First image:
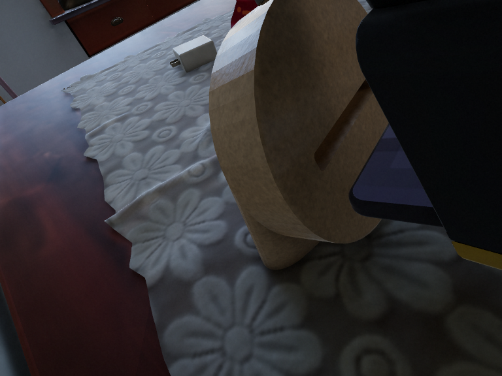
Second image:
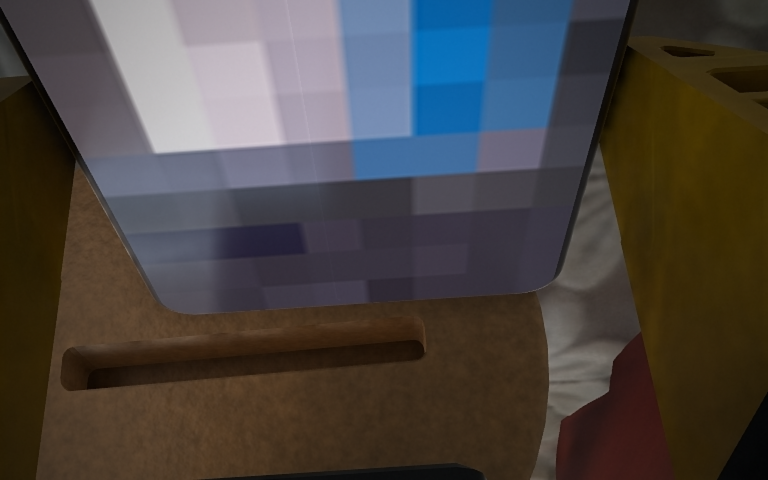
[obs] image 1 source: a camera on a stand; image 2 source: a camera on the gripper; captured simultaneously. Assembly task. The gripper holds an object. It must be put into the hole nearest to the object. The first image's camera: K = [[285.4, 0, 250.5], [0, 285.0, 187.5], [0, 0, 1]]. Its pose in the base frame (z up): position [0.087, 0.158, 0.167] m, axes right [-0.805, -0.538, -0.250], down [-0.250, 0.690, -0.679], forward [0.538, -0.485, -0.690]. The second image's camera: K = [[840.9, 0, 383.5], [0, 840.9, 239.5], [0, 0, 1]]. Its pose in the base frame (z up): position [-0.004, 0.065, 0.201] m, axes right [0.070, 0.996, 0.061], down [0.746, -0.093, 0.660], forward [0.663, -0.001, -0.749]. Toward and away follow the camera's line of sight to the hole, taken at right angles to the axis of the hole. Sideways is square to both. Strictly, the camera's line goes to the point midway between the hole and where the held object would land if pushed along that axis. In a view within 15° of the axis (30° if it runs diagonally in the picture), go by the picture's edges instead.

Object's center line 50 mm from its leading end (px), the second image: (338, 126)

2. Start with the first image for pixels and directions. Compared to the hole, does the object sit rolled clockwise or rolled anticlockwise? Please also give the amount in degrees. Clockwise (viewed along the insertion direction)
Clockwise, 1°
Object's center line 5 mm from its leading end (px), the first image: (392, 142)
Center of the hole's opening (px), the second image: (243, 353)

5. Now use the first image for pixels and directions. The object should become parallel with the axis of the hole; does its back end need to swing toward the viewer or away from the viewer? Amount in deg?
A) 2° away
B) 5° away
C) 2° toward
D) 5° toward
C

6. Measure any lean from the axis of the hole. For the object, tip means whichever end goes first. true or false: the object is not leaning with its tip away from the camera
true
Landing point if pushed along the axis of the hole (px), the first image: (330, 150)
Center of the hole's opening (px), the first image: (350, 114)

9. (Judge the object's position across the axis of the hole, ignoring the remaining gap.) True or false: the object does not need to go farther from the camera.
False
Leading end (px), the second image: (358, 292)
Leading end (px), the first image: (379, 143)
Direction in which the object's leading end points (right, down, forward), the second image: [0.03, 0.54, 0.84]

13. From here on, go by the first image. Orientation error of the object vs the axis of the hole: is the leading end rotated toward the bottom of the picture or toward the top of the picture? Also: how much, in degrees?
Up, 6°

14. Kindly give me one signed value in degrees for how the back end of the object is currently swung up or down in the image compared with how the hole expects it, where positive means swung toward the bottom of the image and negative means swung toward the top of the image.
+6°
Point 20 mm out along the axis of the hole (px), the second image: (223, 320)
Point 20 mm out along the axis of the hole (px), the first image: (389, 105)
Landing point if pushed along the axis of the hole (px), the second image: (365, 334)

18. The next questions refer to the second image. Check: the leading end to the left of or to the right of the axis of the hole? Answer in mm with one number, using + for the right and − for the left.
26.5

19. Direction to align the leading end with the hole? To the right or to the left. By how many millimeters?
Left, 26.5 mm
